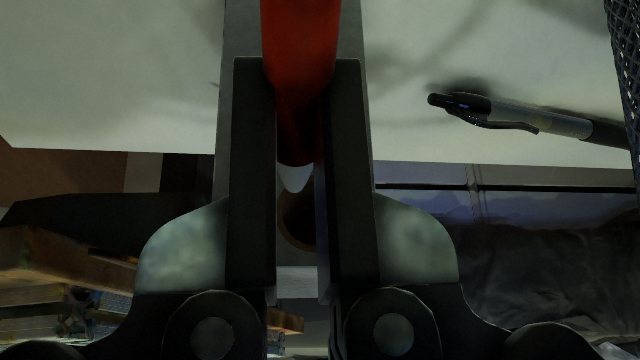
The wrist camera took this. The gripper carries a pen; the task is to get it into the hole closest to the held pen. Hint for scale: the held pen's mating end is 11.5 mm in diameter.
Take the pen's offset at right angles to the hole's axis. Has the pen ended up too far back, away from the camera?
Yes
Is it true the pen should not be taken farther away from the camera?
Yes
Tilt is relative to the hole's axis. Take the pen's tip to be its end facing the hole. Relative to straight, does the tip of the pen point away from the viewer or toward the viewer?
toward
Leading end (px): [294, 185]
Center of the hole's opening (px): [315, 212]
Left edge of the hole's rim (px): [282, 209]
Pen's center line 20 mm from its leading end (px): [295, 132]
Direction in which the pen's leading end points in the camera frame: [-0.06, 0.52, 0.85]
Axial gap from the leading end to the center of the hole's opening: 1.29 cm
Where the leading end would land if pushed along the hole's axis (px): [293, 204]
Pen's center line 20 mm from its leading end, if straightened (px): [295, 145]
